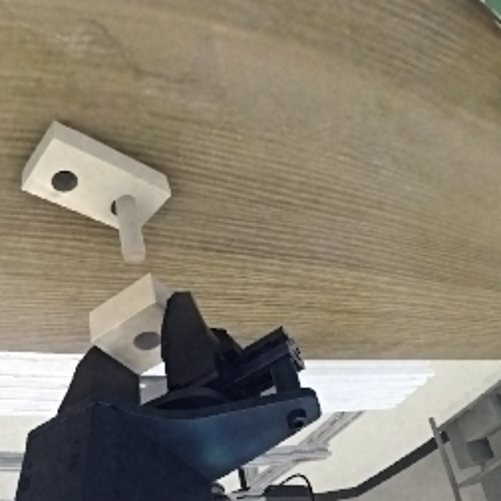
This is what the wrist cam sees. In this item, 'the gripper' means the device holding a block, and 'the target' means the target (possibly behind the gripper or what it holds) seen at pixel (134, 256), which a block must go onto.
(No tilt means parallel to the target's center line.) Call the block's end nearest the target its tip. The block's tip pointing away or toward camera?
away
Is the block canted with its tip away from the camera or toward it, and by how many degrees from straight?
Tip away from the camera, 7°
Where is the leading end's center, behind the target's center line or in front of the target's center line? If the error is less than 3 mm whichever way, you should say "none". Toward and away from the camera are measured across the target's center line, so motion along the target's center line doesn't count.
Behind
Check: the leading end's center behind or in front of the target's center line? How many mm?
9 mm behind
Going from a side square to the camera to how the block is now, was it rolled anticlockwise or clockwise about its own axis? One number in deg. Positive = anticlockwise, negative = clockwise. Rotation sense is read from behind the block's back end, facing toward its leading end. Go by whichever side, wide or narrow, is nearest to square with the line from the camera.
31
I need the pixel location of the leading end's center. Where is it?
[142, 311]
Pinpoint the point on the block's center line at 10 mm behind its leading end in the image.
[145, 331]
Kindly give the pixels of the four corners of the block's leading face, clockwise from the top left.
[87, 312], [150, 270], [194, 311], [135, 347]
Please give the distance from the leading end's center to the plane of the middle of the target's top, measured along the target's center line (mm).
20
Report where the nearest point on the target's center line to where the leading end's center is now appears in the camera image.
[141, 296]
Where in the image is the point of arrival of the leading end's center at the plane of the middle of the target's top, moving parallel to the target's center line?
[136, 272]
